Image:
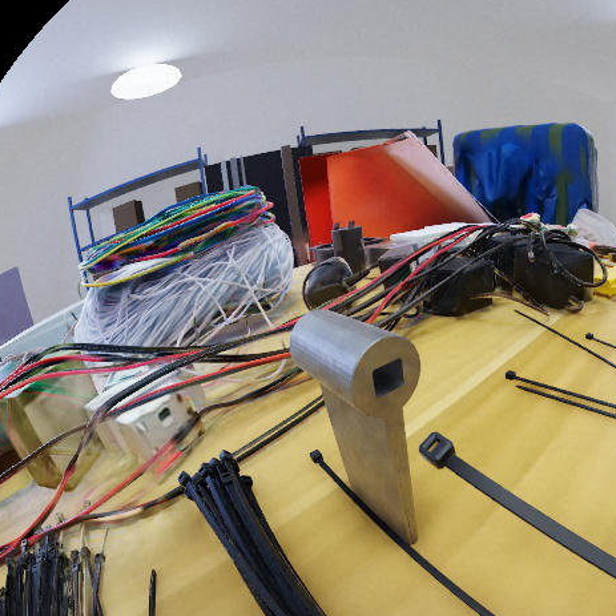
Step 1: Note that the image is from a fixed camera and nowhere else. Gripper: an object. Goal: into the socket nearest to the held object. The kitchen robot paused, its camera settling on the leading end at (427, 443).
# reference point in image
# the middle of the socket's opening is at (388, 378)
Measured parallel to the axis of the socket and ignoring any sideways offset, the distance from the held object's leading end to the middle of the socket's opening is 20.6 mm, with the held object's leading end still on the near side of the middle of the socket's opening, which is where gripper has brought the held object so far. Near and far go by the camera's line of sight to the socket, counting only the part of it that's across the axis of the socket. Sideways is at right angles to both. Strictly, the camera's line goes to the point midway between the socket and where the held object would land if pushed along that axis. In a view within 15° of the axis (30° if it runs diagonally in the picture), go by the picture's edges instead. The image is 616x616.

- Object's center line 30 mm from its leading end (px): (561, 533)
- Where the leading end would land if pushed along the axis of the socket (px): (366, 404)
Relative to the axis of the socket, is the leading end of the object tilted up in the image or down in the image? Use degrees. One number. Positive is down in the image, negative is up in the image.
-4
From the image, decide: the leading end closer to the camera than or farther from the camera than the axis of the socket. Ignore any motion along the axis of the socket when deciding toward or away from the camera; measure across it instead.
Closer
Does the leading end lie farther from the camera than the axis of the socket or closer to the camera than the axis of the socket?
Closer
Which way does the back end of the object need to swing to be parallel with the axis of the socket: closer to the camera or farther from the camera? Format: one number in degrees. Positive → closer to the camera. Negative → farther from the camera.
7
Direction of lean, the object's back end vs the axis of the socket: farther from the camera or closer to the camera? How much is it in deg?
Farther, 7°
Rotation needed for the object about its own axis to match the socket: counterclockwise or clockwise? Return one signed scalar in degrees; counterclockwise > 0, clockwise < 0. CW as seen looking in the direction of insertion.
-21
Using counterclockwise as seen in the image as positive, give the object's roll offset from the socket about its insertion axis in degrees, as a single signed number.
21
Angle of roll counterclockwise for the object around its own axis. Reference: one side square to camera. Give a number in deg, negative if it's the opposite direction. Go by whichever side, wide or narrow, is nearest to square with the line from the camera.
-14
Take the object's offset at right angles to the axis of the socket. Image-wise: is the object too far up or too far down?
Too far down
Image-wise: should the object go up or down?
Up
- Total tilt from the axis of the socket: 8°
